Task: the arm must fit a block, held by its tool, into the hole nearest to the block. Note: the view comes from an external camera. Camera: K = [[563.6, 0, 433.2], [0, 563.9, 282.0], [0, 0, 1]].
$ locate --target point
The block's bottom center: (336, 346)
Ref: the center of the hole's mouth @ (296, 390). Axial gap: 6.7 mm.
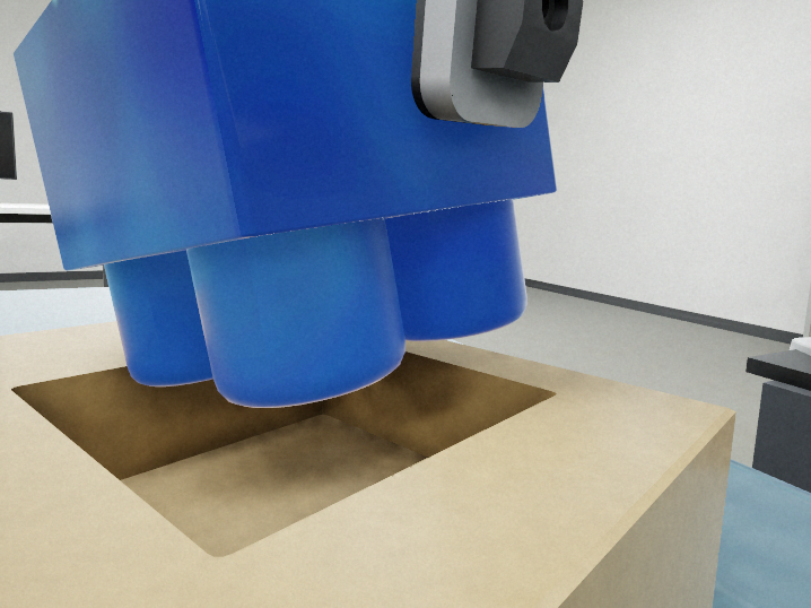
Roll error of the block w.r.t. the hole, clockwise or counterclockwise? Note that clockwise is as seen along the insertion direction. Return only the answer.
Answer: clockwise
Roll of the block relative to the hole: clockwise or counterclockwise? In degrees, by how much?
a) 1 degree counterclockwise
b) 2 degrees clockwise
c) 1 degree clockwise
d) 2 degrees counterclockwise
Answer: b
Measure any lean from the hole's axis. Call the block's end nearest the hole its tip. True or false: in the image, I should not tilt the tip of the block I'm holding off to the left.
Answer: False
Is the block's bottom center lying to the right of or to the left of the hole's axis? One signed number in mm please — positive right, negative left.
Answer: +6.9
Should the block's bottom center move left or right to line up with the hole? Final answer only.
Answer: left
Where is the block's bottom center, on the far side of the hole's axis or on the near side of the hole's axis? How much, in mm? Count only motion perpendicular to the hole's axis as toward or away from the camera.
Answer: 4.4 mm to the far side
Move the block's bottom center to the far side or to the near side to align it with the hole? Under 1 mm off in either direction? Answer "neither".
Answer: near side
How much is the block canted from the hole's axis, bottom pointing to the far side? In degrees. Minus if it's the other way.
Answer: -4
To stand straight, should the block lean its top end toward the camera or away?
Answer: toward
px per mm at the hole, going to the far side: 1.9
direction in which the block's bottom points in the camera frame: [0.16, 0.98, 0.11]
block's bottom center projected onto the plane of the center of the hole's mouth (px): (335, 381)
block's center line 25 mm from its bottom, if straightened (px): (338, 210)
